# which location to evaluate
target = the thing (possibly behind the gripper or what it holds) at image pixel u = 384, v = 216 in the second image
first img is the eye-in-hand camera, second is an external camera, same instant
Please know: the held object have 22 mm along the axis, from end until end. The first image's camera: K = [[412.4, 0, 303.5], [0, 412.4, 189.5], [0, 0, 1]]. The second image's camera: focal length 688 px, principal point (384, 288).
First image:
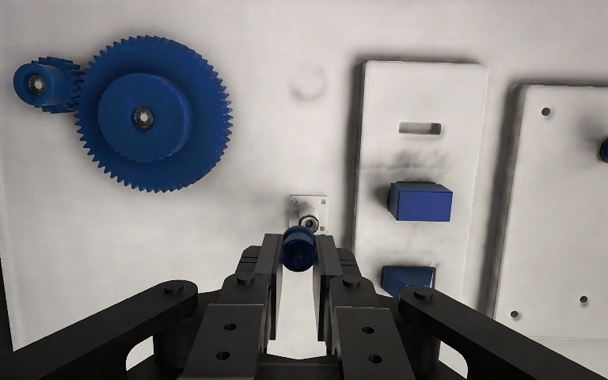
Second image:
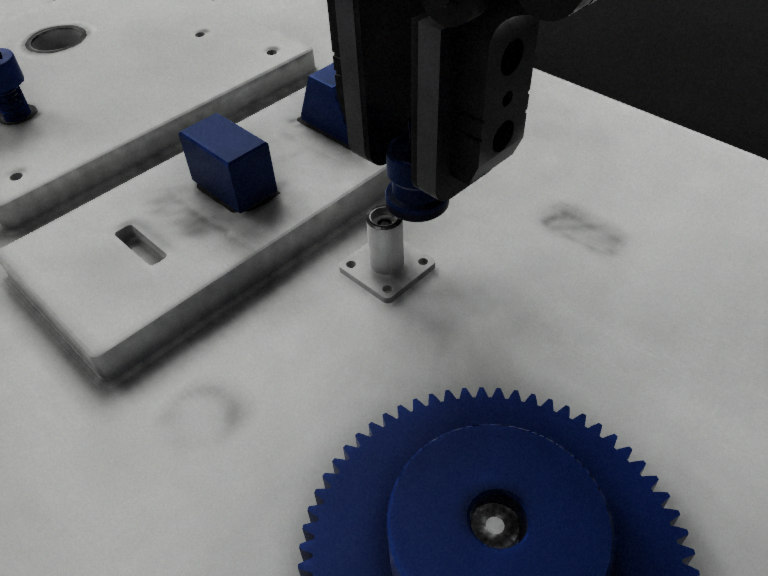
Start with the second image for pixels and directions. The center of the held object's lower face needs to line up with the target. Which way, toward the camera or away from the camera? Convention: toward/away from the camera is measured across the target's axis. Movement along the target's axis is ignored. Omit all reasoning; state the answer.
toward

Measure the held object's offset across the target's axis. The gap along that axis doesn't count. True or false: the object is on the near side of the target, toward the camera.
False

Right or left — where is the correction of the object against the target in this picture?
Left

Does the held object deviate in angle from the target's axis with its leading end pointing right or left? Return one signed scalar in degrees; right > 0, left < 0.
-1
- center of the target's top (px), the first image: (308, 225)
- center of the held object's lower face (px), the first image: (298, 242)
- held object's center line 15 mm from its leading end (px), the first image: (298, 256)
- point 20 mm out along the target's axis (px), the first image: (309, 241)
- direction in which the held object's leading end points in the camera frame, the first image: [0.00, -0.23, 0.97]
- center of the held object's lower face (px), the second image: (417, 202)
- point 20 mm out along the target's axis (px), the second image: (379, 141)
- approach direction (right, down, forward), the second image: [0.04, 0.69, 0.72]
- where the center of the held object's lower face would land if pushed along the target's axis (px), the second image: (417, 208)
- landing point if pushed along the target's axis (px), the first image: (298, 240)

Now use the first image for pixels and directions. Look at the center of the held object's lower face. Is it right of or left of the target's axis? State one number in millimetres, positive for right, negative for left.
-4.1
